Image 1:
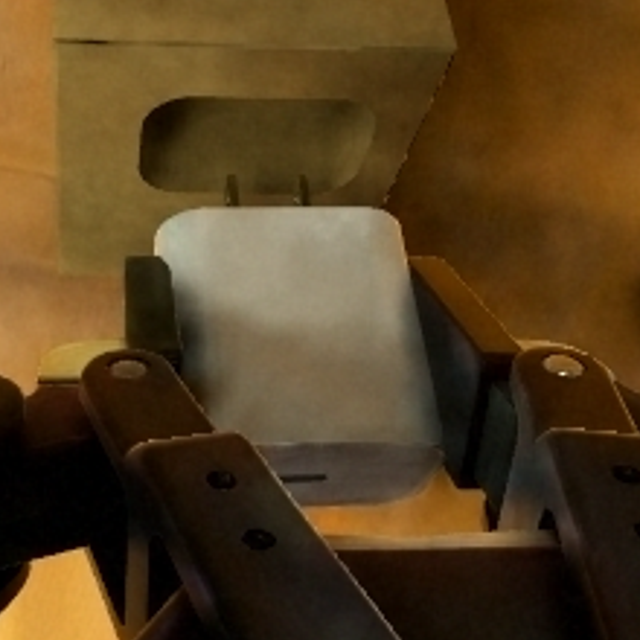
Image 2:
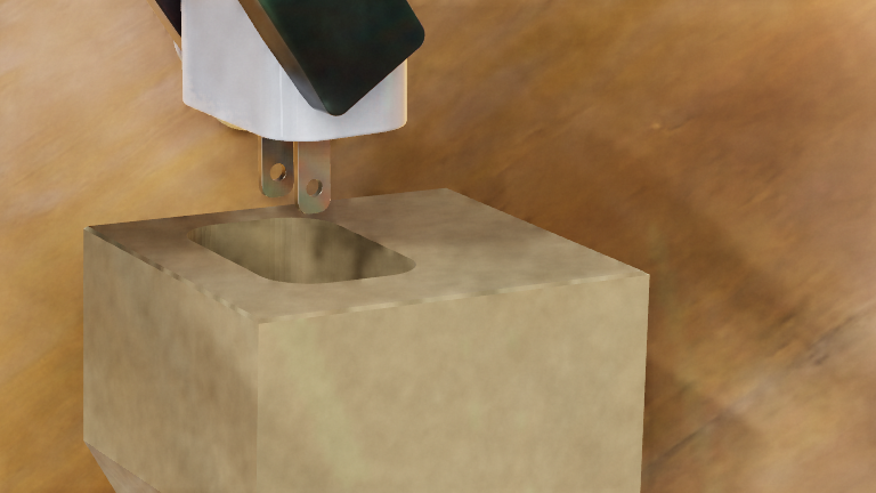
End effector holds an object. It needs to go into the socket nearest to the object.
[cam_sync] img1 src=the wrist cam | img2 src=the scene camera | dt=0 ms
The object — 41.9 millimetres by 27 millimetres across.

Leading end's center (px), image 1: (264, 180)
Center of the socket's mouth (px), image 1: (254, 149)
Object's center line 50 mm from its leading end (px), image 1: (294, 431)
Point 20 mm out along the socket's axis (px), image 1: (264, 237)
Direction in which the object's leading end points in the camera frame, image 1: [-0.04, -0.84, 0.54]
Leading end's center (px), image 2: (294, 204)
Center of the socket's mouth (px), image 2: (299, 249)
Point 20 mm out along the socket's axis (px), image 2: (301, 135)
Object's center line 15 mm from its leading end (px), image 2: (293, 118)
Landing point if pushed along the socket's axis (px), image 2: (293, 248)
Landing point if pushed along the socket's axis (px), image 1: (260, 147)
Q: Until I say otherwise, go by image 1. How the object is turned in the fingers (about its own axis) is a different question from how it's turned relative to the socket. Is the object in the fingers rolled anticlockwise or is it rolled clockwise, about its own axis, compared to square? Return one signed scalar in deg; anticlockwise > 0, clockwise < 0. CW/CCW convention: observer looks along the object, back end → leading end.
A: +1
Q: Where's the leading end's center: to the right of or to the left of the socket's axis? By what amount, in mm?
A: Right, 1.2 mm
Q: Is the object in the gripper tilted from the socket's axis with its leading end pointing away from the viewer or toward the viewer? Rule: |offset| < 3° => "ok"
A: ok
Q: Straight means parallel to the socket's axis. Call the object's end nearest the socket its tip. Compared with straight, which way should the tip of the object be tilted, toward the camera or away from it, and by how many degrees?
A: Toward the camera, 2°
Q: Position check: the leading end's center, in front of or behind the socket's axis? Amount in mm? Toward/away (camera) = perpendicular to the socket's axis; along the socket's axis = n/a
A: In front, 0.4 mm
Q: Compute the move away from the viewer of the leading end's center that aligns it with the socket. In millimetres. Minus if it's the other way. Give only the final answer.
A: +0.4
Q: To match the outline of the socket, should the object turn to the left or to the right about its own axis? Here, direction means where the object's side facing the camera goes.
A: Right
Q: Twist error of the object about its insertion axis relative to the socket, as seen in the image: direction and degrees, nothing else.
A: counterclockwise 2°
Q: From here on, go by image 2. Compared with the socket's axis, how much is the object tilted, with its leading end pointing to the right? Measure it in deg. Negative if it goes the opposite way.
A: +1
